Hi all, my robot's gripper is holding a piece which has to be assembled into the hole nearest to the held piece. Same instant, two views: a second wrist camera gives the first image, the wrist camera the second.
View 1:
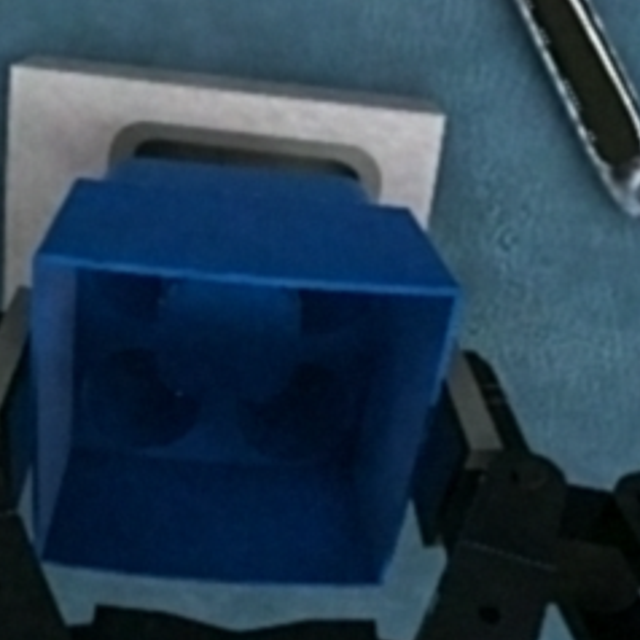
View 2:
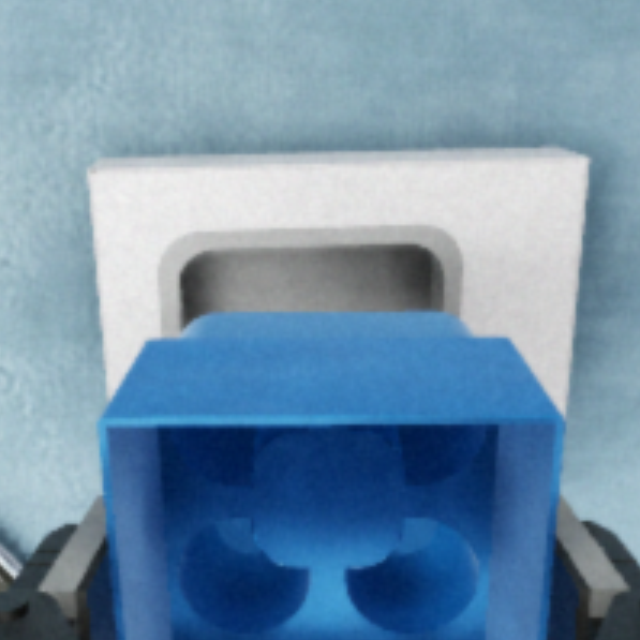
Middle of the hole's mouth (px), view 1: (233, 261)
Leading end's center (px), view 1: (226, 293)
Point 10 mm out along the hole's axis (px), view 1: (230, 277)
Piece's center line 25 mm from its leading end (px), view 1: (227, 350)
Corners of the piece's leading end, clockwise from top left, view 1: (99, 152), (379, 178), (337, 411), (87, 390)
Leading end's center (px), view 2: (326, 450)
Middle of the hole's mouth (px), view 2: (312, 373)
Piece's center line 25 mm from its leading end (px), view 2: (327, 509)
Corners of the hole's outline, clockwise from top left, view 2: (174, 250), (446, 242), (435, 483), (189, 495)
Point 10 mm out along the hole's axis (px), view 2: (317, 389)
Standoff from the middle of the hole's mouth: 31 mm
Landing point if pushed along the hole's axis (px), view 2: (311, 394)
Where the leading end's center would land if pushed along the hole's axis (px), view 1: (237, 243)

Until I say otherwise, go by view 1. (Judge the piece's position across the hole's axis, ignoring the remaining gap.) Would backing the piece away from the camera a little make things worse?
No

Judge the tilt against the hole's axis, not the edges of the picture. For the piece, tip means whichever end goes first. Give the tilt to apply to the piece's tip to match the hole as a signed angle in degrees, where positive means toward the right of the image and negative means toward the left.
+6°

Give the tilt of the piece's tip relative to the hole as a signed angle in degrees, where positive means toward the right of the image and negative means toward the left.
-6°
